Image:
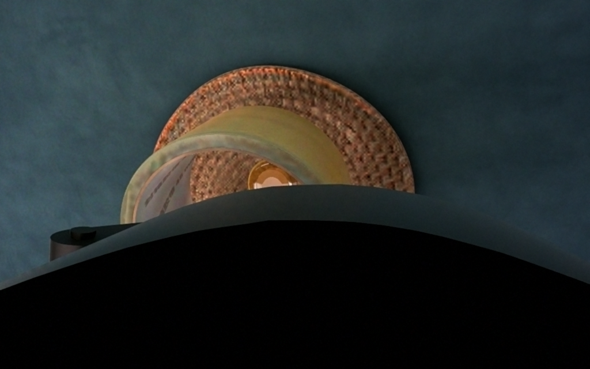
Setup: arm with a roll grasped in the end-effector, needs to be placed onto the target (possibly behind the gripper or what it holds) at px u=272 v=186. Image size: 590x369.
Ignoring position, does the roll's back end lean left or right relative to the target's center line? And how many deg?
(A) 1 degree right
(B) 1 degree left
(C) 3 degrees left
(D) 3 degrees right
D
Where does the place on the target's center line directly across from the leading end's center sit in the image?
[263, 194]
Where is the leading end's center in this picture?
[262, 194]
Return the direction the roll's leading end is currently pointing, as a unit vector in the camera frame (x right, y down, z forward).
[0.15, -0.37, 0.92]
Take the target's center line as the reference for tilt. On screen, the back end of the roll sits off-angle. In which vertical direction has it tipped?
Down
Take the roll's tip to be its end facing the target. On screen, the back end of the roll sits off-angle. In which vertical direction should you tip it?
Up
